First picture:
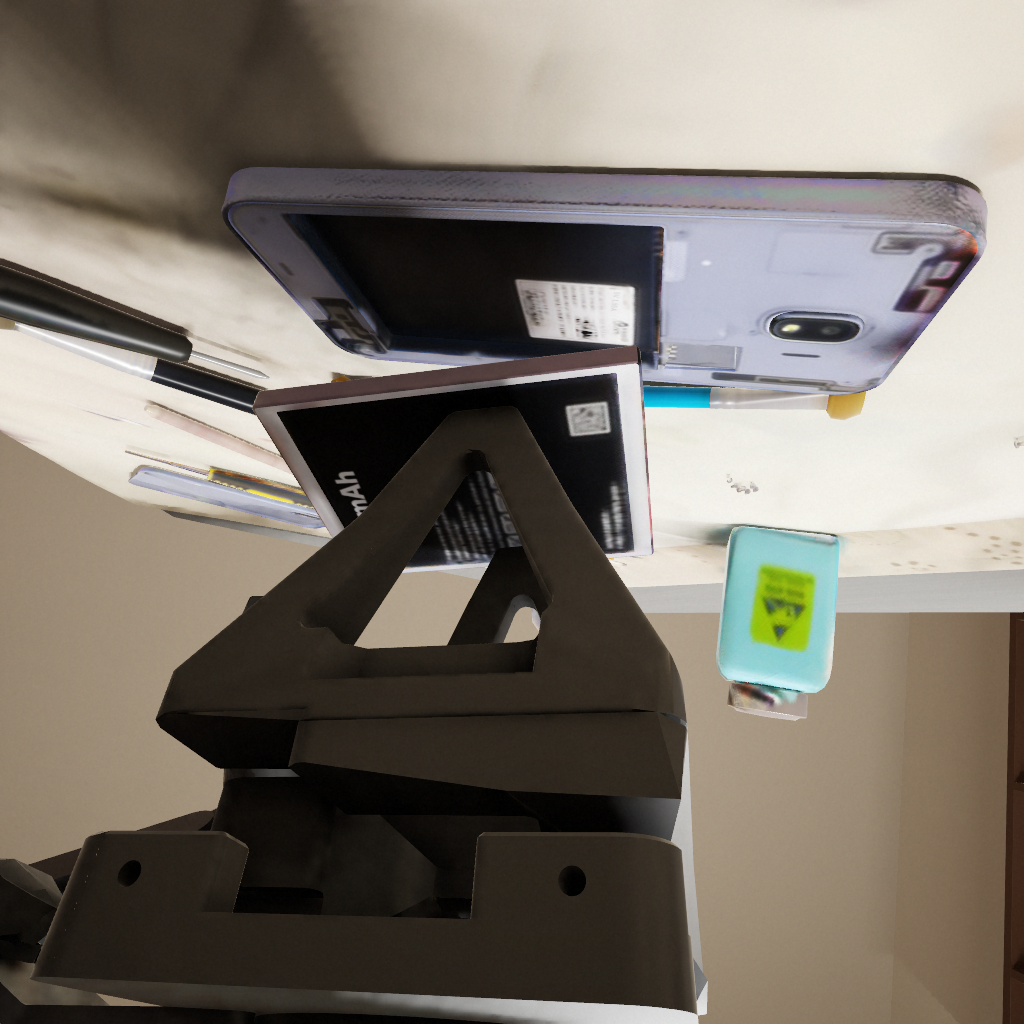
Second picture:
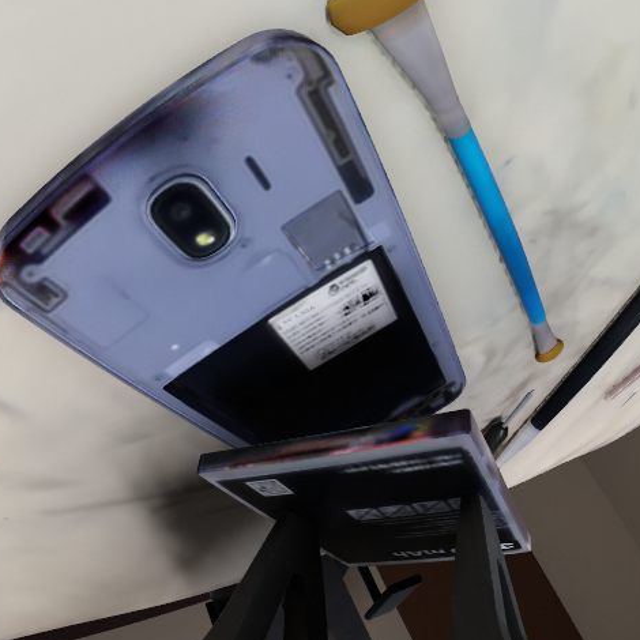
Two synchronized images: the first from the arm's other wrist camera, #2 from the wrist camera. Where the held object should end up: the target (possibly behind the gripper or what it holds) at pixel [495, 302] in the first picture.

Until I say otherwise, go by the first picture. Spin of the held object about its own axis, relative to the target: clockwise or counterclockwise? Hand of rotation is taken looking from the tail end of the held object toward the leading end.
Counterclockwise
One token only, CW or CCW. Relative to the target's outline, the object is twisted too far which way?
CCW
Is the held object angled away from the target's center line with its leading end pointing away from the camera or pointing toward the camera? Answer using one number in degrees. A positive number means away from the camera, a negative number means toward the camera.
+28
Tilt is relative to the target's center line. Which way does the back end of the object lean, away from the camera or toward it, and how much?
Toward the camera, 28 degrees.
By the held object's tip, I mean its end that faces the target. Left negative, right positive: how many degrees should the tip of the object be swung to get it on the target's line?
3°
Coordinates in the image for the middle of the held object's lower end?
(474, 472)
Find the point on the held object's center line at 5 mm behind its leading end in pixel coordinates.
(472, 488)
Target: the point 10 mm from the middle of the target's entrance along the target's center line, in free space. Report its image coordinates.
(489, 340)
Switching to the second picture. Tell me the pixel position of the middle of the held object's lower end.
(390, 505)
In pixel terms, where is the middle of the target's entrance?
(329, 384)
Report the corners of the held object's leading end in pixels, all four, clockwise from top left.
(198, 453), (469, 406), (531, 536), (349, 553)
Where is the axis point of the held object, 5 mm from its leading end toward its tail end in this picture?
(389, 523)
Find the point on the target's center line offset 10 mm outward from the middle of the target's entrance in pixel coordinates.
(341, 410)
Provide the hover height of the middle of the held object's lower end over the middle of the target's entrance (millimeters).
43.1 mm
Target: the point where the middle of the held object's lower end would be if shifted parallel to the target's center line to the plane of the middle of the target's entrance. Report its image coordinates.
(327, 381)
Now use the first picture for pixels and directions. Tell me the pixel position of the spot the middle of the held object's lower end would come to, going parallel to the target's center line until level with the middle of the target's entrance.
(503, 303)
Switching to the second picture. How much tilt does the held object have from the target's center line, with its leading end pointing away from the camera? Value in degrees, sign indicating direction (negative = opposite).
+6
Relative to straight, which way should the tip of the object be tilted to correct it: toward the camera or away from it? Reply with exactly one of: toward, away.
toward
